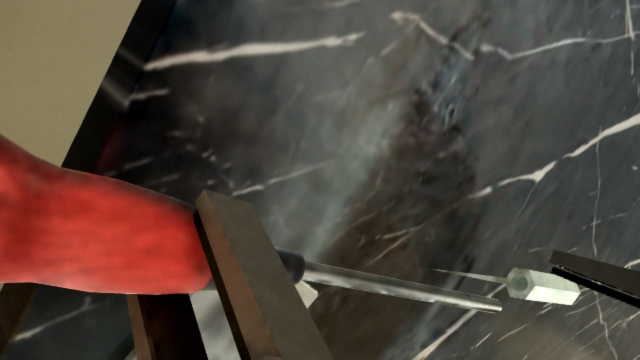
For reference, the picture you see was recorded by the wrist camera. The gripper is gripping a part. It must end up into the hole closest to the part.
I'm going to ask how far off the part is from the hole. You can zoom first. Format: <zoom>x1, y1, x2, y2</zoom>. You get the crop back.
<zoom>440, 240, 560, 360</zoom>
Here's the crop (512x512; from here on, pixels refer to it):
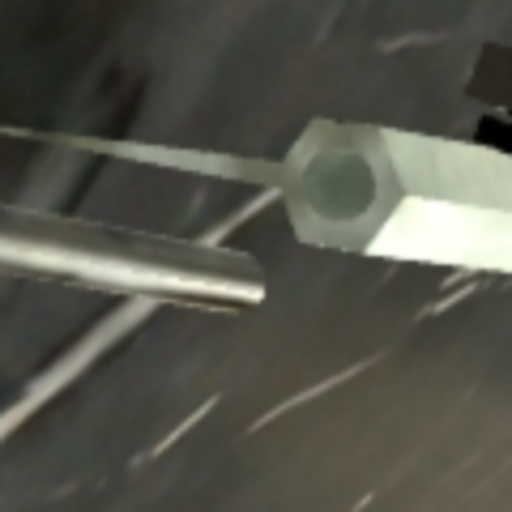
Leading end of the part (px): [242, 283]
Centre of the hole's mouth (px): [338, 184]
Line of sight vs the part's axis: 32°
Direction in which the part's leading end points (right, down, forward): [0.74, 0.24, 0.63]
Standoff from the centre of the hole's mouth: 11 mm
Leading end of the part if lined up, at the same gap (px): [274, 174]

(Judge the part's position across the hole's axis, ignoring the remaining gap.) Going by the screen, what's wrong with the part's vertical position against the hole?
It's low

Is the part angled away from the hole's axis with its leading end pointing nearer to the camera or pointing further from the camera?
Nearer

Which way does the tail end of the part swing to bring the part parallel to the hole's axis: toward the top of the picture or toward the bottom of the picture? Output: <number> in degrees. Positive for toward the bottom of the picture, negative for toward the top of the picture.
+3

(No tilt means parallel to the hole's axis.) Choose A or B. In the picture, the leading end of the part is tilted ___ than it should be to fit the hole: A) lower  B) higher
A

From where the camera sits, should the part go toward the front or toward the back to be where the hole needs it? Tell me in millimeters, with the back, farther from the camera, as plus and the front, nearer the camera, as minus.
-2 mm
